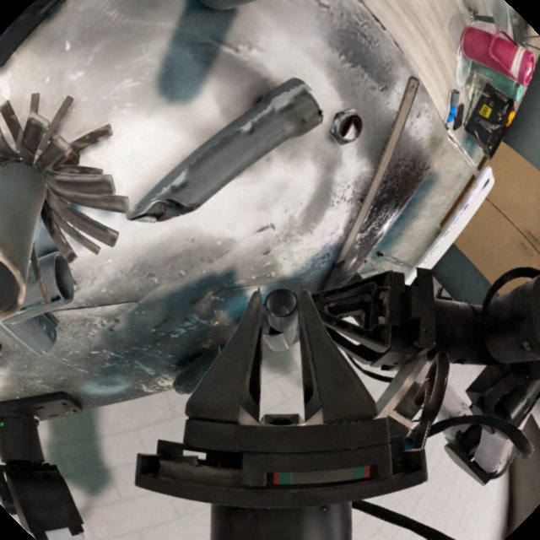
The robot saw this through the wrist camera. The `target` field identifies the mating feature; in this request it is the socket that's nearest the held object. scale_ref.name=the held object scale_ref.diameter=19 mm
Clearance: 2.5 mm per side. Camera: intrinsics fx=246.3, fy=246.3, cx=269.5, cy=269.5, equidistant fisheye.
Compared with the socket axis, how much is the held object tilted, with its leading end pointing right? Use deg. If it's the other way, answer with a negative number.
-4.3
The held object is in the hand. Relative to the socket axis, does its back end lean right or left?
right
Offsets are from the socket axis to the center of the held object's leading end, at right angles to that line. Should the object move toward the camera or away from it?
away
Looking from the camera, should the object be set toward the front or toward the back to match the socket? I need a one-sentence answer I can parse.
It should be set toward the back.
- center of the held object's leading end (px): (283, 318)
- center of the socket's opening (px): (273, 318)
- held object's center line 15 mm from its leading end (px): (282, 308)
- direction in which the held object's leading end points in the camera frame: [0.09, 0.55, 0.83]
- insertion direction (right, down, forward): [0.16, 0.51, 0.85]
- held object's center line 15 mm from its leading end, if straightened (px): (280, 309)
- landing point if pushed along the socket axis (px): (285, 324)
